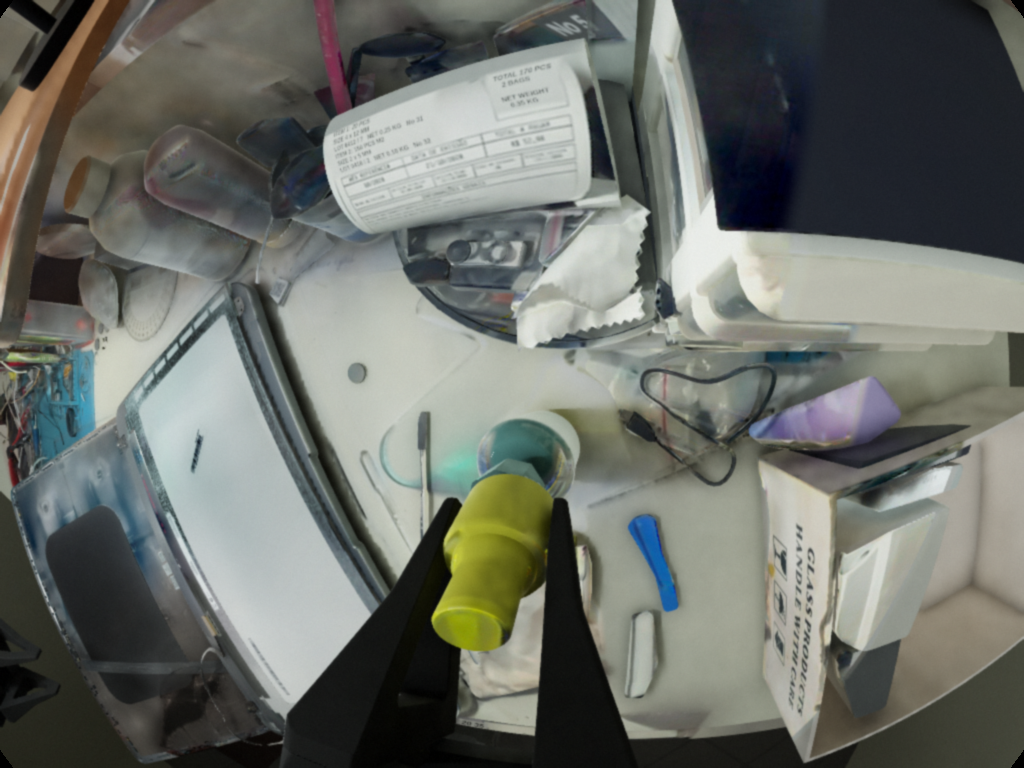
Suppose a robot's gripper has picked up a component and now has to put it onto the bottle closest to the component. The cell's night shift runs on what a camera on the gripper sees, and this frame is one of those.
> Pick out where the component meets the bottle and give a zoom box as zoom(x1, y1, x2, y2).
zoom(420, 400, 660, 640)
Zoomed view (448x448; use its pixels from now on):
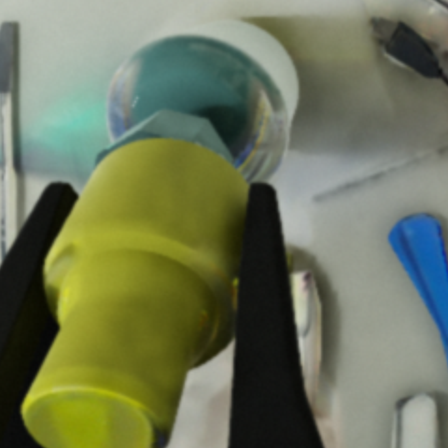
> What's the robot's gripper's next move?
Tilt the component's tail end 15° toward the top of the picture, pivoting on its leading end. Move the component 0.0056 m left. Then push it straight on.
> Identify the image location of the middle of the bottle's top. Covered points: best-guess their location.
(151, 195)
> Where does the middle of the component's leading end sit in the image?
(172, 213)
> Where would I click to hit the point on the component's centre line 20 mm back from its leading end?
(146, 287)
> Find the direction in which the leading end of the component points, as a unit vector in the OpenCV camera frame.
[0.18, -0.26, 0.95]
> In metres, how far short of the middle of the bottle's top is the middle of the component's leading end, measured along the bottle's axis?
0.0102 m
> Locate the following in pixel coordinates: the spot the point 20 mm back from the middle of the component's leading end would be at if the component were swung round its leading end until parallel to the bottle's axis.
(145, 255)
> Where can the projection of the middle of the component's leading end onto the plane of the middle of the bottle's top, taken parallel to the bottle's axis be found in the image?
(183, 196)
